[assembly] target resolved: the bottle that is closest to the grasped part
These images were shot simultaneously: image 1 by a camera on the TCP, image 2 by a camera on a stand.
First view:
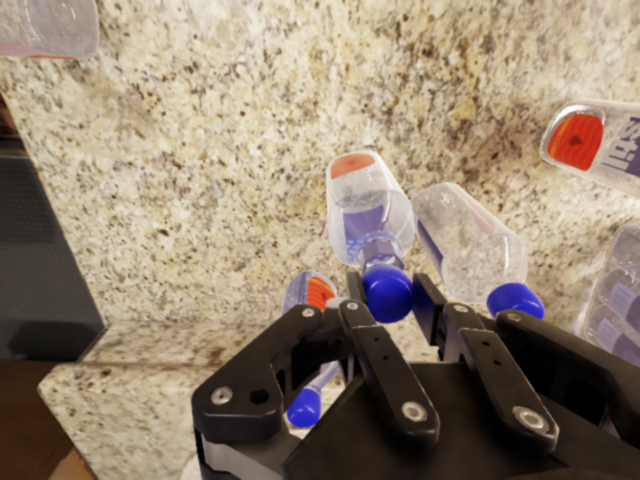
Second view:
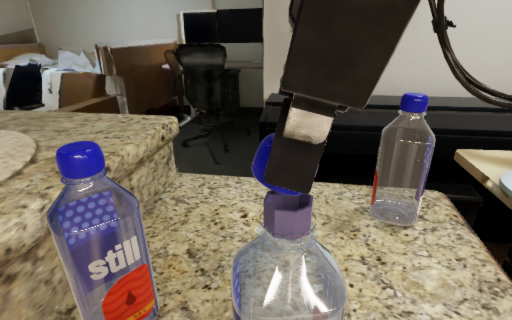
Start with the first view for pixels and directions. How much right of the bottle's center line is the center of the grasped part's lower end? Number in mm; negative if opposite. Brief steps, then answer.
Leading end at x=381, y=287, bottle at x=383, y=270
Gap along the axis ≈ 10.2 mm
Pushed straight on, it lands at x=379, y=277
Its miss has a component of 5.9 px left
Scale that way ≈ 1.63 px/mm
Offset = 5.9 / 1.63 = 3.6 mm
So: -3.6

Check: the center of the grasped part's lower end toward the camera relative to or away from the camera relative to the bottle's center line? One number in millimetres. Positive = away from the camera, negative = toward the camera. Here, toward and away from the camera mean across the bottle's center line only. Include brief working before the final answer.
The first view: leading end at x=381, y=287, bottle at x=383, y=270
The second view: leading end at x=278, y=178, bottle at x=288, y=198
Let g be the gap along the axis, d the offset away from the first view's camera, and s the offset to the right in the first view
s ≈ -3.6 mm
In the first view it looks 9.7 mm out along the axis: 0.61 g + 0.79 d + 0.01 s = 9.7
In the second view it looks 9.9 mm out along the axis: 0.86 g - 0.15 d - 0.49 s = 9.9
Solving: g = 10.2 mm, d = 4.4 mm
So: 4.4

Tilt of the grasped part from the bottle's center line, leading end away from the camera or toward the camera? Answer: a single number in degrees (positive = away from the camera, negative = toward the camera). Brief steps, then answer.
If it were straight, the grasped part would be seen about 40° from end-on
It's seen about 21° from end-on
Its tail end leans 40 - 21 = 19° toward the camera, so its leading end points away from the camera
So: 19

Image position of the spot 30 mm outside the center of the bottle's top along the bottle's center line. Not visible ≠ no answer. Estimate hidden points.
x=393, y=303

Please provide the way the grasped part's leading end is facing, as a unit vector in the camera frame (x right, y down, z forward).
[0.03, -0.17, 0.99]

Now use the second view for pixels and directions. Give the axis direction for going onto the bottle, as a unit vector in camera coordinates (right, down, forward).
[0.02, 0.92, 0.40]

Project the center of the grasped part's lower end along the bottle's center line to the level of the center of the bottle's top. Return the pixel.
x=278, y=195

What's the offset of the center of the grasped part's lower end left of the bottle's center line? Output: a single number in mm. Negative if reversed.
5.3

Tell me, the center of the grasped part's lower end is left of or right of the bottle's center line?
left
